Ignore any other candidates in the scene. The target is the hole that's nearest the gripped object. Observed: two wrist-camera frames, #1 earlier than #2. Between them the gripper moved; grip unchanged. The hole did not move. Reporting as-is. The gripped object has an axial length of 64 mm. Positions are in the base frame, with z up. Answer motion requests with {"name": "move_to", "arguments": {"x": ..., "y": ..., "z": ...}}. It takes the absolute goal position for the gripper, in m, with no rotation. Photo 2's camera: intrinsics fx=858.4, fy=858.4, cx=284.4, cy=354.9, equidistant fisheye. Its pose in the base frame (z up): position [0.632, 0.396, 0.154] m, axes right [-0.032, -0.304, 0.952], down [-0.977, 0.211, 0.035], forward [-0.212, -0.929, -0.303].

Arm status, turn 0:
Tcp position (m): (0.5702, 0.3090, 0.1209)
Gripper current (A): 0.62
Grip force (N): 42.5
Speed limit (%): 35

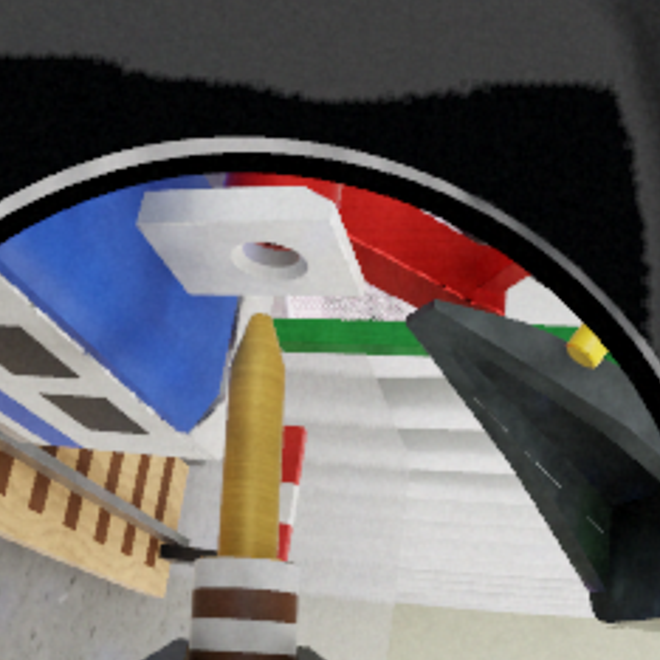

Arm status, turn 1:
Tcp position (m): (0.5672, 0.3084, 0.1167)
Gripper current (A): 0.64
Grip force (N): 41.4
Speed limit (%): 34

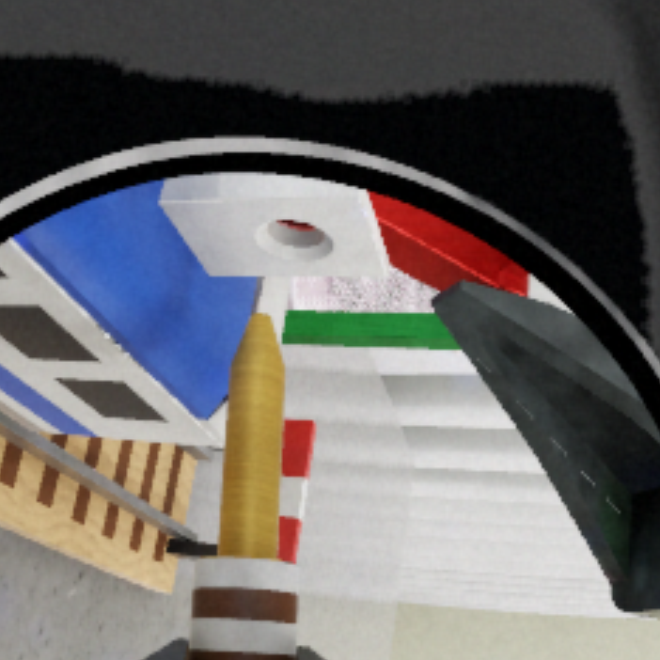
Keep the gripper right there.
{"name": "move_to", "arguments": {"x": 0.5672, "y": 0.3084, "z": 0.1167}}
